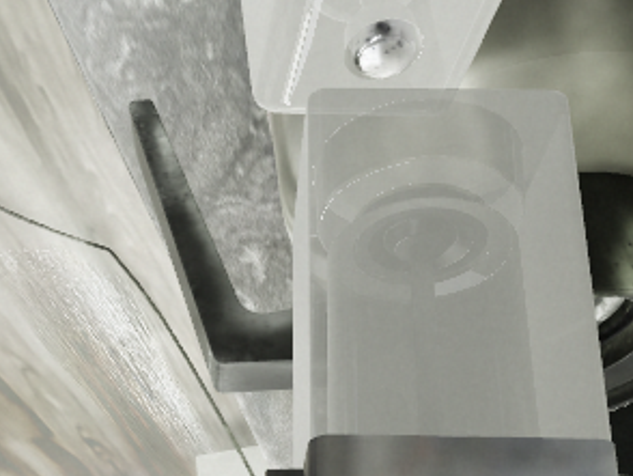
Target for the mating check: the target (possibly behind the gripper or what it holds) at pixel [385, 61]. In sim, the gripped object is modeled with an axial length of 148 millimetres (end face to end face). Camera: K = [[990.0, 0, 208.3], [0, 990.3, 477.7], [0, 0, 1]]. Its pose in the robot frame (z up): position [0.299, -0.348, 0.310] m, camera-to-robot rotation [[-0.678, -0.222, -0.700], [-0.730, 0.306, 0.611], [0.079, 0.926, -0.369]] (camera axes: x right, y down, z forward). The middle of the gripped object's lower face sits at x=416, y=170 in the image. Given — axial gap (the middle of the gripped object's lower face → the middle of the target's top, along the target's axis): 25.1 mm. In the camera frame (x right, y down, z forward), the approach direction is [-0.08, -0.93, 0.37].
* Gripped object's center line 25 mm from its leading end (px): x=422, y=278
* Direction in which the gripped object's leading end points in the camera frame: [0.03, -0.93, 0.36]
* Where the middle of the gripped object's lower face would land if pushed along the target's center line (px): x=397, y=73
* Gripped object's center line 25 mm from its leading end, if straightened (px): x=436, y=277
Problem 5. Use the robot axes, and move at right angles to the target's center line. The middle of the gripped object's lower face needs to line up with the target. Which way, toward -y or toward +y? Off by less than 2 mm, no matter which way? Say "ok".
ok
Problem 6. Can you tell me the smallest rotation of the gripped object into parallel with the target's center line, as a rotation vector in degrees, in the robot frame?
[5, -3, 0]
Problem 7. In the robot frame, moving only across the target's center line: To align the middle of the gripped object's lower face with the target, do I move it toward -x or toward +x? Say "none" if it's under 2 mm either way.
+x
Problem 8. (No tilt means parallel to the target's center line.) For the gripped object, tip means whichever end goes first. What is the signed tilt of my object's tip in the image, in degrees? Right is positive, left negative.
6°
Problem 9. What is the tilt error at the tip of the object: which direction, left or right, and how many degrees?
Right, 6°
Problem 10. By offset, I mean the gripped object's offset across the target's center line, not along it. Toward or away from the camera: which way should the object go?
Toward the camera
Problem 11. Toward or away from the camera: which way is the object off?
Away from the camera
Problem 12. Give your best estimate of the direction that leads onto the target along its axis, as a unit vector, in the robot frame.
[0.00, 0.00, -1.00]
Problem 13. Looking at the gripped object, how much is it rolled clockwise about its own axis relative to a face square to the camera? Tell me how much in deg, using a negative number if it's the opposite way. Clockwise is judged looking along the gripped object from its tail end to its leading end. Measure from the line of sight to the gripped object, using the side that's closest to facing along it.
12
